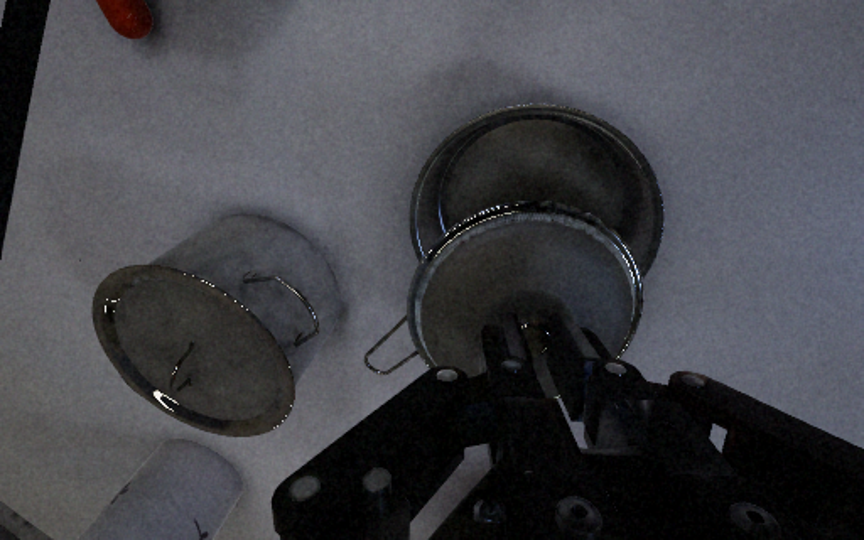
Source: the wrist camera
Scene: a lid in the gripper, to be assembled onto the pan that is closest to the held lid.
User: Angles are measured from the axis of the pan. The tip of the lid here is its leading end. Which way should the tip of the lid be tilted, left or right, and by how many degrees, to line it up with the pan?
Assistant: Right, 11 degrees
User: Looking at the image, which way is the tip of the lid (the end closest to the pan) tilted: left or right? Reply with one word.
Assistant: left
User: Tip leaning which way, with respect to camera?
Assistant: Away from the camera.
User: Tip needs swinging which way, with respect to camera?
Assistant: Toward the camera.
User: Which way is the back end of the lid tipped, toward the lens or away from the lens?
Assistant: Toward the lens
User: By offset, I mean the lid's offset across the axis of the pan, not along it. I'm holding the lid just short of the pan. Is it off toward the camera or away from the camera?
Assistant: It's off away from the camera.
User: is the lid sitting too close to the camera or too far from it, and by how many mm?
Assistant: too far from the camera, 30.0 mm
